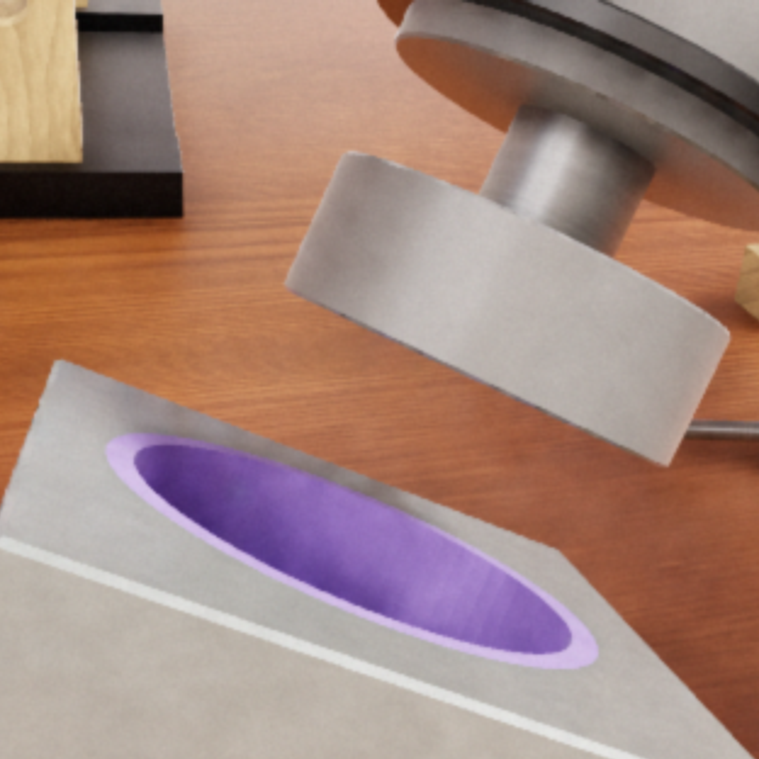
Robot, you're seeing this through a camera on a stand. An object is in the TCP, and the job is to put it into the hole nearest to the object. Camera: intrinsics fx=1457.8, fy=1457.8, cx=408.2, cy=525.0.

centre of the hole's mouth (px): [357, 542]
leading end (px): [474, 378]
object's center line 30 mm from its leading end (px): [625, 59]
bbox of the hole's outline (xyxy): [133, 444, 571, 653]
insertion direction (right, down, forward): [-0.39, 0.90, 0.19]
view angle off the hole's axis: 78 degrees
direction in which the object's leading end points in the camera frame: [-0.43, 0.90, 0.12]
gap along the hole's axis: 18 mm
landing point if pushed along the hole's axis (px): [393, 562]
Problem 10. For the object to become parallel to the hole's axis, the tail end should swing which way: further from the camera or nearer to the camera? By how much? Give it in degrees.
nearer, 4 degrees
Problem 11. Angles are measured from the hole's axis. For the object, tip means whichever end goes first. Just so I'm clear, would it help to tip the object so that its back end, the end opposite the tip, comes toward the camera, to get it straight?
Yes
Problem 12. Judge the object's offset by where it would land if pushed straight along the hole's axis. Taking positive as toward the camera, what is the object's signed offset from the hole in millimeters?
+2 mm
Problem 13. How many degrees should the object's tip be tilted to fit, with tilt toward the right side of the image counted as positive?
2°
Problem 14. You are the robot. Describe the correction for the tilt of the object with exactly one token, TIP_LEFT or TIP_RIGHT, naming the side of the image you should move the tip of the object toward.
TIP_RIGHT
